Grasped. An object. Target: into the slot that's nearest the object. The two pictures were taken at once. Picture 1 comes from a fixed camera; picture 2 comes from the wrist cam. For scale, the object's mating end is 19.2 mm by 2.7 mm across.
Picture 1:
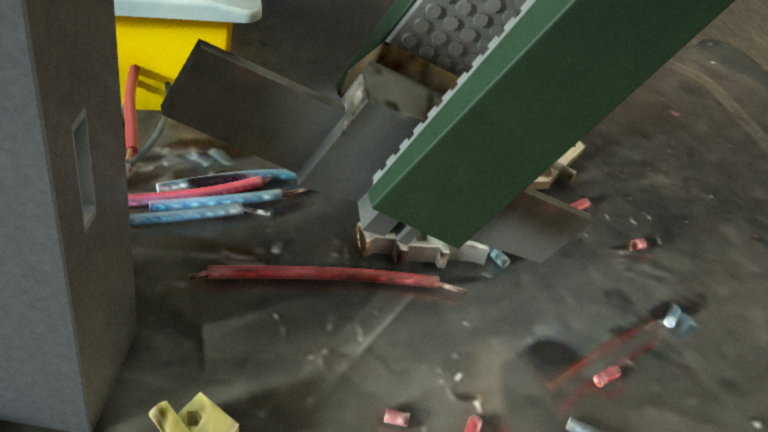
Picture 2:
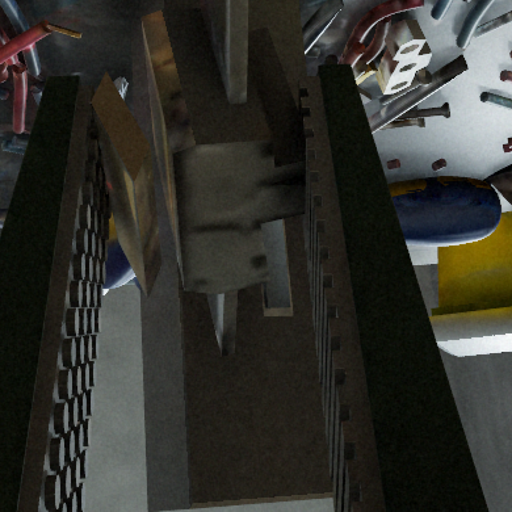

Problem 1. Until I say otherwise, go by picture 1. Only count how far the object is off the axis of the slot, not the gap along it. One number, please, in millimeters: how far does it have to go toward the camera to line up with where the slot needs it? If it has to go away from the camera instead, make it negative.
+4.5 mm
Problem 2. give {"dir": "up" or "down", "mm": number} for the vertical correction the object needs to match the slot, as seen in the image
{"dir": "down", "mm": 20.3}
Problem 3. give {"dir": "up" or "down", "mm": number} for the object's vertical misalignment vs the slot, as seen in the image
{"dir": "up", "mm": 20.3}
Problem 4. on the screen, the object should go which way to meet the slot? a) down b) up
a
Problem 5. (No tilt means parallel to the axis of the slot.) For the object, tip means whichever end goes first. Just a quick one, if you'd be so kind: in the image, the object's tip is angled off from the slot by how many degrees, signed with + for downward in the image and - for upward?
-10.1°
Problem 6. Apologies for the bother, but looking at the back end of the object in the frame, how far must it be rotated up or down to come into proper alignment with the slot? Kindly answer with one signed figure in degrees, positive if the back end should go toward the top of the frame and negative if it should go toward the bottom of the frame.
+10.1°
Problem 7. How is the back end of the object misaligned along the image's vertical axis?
Tilted down
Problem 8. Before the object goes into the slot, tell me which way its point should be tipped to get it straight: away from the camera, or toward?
Away
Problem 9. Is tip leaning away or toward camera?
toward
